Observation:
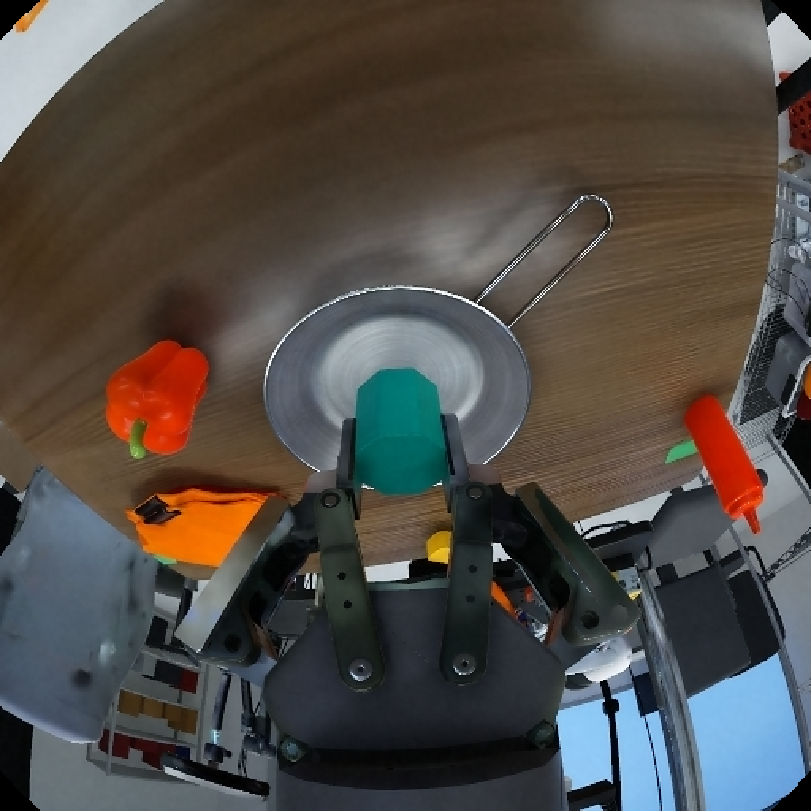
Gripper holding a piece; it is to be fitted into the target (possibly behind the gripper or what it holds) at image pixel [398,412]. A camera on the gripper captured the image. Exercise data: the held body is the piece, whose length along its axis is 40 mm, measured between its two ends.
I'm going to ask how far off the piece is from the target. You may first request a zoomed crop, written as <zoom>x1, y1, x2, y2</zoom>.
<zoom>140, 110, 640, 610</zoom>
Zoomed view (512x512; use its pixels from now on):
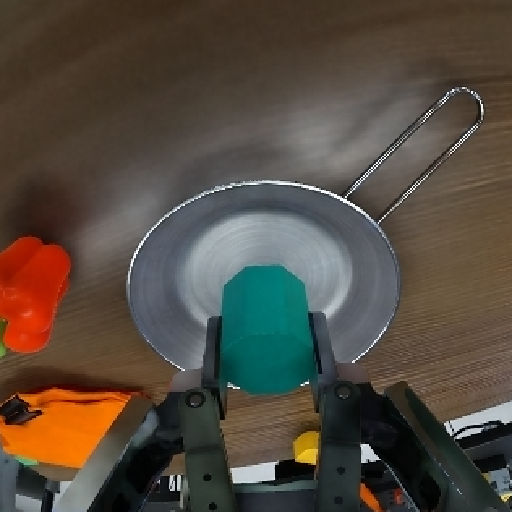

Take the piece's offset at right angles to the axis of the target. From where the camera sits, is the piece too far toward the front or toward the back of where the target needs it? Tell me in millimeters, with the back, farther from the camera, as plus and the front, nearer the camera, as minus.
-12.2 mm

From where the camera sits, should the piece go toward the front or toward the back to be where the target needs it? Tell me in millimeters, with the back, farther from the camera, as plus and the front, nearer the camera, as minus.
+12.2 mm

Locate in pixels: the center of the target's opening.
x=264, y=310

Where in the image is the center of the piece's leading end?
x=264, y=298

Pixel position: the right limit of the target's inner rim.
x=393, y=303

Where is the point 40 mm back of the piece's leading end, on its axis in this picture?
x=267, y=366

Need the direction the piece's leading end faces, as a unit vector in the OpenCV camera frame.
[-0.04, -0.67, 0.75]

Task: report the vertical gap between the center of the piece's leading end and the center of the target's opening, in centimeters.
0.49 cm

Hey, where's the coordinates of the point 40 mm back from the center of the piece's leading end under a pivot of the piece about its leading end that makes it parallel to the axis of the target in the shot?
x=268, y=366

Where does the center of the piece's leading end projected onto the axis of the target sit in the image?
x=265, y=317

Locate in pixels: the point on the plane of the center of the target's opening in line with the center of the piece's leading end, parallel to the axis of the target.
x=264, y=291
